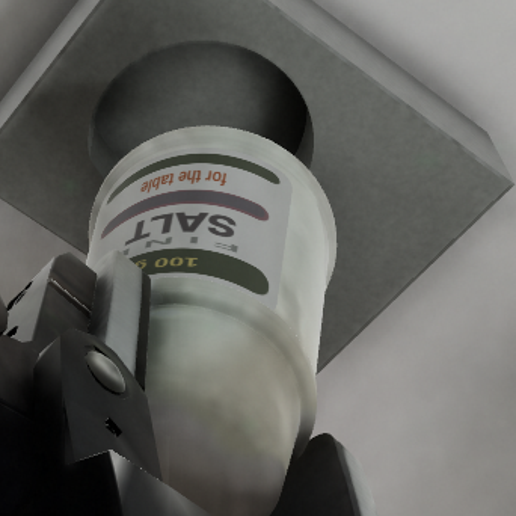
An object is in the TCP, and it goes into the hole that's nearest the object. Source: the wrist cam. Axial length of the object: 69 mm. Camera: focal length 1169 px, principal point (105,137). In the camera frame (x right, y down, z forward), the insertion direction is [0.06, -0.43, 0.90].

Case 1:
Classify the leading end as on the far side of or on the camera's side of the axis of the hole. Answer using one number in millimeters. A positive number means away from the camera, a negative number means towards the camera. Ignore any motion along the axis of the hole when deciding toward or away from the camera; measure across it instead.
5.1
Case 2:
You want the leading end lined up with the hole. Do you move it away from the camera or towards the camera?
Towards
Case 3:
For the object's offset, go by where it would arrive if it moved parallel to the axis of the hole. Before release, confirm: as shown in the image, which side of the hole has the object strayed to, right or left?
Right
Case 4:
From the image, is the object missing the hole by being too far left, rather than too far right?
No
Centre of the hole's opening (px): (200,145)
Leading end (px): (212,235)
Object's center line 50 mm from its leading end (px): (185,402)
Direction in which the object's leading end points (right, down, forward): [0.16, -0.41, 0.90]
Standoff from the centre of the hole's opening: 27.1 mm
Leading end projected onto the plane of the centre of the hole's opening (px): (209,168)
